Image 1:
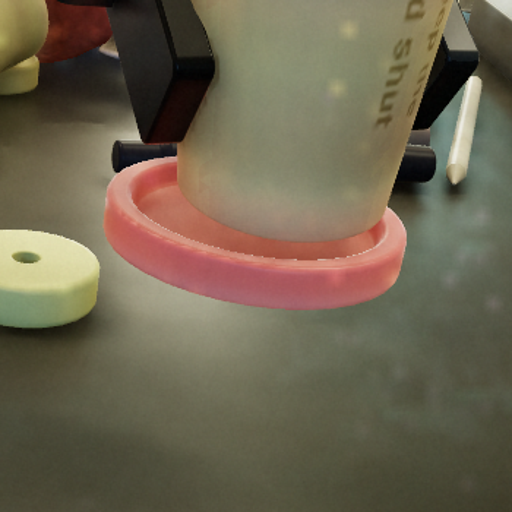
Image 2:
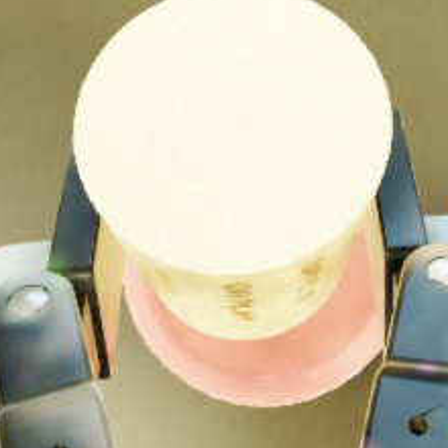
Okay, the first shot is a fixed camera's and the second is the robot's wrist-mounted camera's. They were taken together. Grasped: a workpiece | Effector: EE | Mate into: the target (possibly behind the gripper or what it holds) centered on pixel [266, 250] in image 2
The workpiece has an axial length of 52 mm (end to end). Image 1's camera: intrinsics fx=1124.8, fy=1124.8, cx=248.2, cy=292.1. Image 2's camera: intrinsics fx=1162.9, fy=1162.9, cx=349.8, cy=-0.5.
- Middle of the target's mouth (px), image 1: [258, 205]
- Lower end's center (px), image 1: [281, 189]
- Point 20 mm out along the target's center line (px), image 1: [276, 97]
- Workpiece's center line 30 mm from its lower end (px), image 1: [308, 28]
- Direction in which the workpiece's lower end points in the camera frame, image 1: [-0.13, 0.83, 0.54]
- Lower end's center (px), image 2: [246, 237]
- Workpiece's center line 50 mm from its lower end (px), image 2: [234, 125]
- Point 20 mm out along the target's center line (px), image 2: [255, 226]
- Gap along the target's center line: 3.6 mm
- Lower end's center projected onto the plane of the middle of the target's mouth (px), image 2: [248, 241]
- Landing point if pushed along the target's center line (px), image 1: [278, 208]
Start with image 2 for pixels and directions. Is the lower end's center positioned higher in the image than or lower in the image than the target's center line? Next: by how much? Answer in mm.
Higher, 1.5 mm
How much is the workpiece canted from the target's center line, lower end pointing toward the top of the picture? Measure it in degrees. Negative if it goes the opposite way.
-7
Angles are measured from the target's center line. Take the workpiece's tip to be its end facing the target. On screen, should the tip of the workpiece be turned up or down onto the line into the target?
up
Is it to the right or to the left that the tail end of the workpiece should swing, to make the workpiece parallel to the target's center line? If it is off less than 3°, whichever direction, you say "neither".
Left
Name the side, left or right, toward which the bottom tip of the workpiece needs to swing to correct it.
right
